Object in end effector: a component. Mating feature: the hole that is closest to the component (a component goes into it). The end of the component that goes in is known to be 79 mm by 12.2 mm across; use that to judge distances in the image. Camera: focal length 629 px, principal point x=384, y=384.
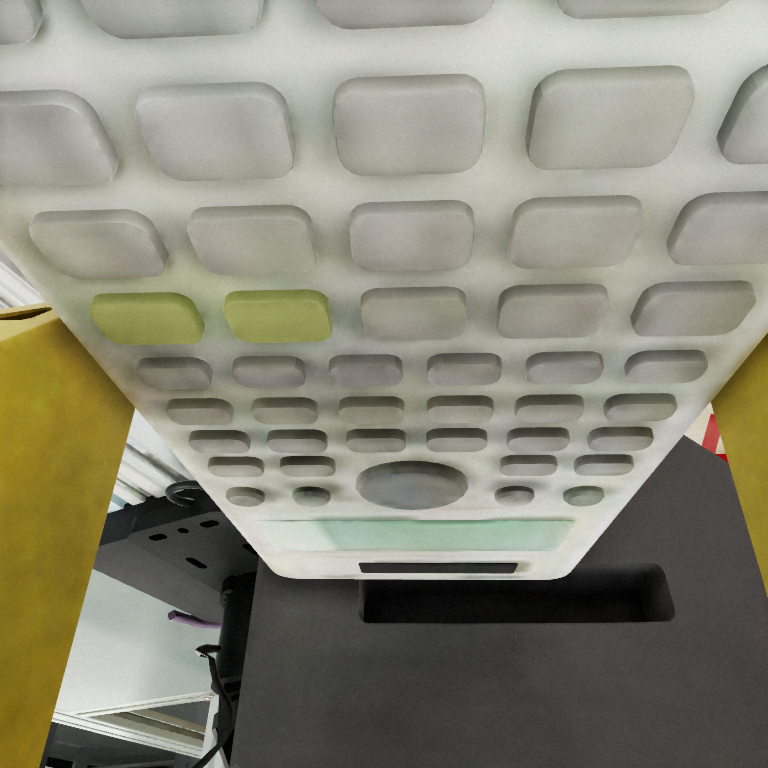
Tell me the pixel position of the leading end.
x=419, y=559
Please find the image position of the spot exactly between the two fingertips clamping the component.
x=414, y=329
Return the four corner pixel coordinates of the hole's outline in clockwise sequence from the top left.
x=359, y=565, x=661, y=562, x=678, y=622, x=357, y=624
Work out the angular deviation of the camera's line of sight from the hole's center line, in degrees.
22.8 deg
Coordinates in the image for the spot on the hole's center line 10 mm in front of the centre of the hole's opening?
x=517, y=577
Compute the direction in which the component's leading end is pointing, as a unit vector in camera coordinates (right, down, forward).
[0.05, 0.50, 0.86]
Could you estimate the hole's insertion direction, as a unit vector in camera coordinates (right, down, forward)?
[0.04, 0.64, 0.77]
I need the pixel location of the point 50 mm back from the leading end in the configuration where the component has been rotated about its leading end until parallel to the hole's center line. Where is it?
x=420, y=460
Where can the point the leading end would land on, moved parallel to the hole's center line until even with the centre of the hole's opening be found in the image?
x=419, y=562
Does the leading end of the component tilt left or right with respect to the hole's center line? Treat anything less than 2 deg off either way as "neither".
neither
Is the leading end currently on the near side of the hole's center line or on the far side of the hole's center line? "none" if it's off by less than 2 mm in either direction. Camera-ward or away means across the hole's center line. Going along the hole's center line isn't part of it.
Far side
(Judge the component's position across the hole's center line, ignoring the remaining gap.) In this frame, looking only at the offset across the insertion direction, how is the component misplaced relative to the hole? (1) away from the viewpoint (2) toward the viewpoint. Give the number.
1
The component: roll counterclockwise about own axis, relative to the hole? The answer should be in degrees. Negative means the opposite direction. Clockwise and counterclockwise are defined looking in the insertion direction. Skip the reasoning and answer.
-1.0
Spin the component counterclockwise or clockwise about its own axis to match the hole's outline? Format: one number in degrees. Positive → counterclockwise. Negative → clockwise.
1.0
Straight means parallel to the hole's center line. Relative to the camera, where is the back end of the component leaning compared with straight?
Toward the camera
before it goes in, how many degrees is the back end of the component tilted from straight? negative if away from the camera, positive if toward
+9.3°
